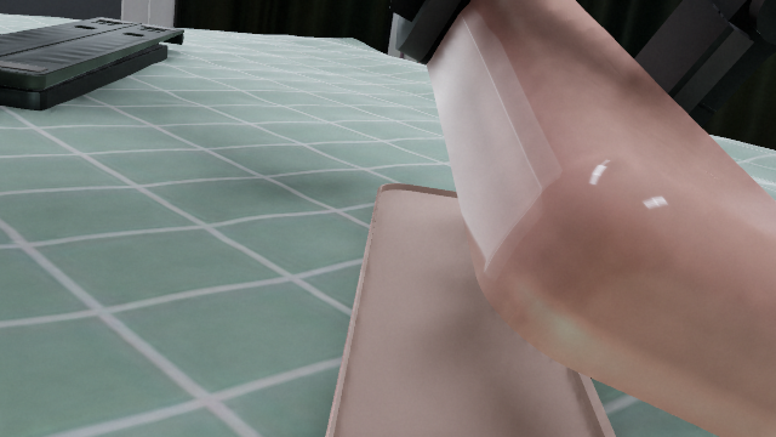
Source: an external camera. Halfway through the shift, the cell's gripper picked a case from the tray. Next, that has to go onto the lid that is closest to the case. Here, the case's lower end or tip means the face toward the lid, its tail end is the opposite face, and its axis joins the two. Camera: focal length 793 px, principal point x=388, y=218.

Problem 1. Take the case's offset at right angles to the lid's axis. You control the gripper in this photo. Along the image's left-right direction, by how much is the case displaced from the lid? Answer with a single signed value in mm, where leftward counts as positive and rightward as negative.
-1.7 mm

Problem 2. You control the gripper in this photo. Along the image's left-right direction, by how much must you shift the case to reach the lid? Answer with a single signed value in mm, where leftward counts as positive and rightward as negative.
+1.7 mm

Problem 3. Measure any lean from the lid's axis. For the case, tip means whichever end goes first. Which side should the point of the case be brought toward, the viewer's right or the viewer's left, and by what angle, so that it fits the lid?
The viewer's right, 23°

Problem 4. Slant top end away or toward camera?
away

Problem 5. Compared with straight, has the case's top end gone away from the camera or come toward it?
Toward

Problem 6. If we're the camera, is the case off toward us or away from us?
away from us
